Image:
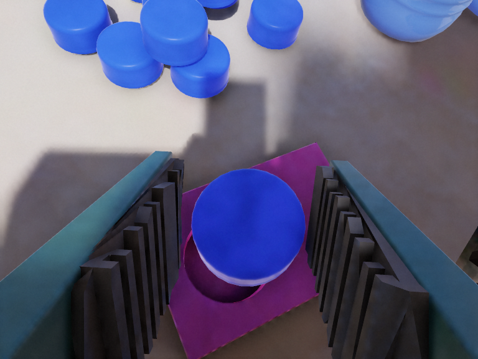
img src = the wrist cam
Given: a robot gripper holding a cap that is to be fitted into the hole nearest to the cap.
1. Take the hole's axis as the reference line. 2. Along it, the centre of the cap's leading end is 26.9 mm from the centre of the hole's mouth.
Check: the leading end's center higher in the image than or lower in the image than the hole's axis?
Higher
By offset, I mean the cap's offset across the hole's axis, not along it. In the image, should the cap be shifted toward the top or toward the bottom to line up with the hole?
Toward the bottom
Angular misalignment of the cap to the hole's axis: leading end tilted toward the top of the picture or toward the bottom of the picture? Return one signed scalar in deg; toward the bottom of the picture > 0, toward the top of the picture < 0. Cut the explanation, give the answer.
1
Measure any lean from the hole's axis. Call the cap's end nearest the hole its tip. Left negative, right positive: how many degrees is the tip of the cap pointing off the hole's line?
7°
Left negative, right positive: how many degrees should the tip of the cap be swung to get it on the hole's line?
-7°
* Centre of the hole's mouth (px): (229, 254)
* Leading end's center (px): (247, 232)
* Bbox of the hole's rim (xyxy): [183, 210, 273, 302]
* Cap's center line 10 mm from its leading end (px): (248, 222)
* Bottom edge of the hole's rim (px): (228, 303)
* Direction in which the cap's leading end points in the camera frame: [0.00, 0.39, 0.92]
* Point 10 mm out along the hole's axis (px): (232, 249)
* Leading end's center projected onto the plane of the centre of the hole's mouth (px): (235, 248)
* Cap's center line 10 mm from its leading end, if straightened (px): (253, 223)
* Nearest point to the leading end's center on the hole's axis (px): (239, 239)
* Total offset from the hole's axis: 3.2 mm
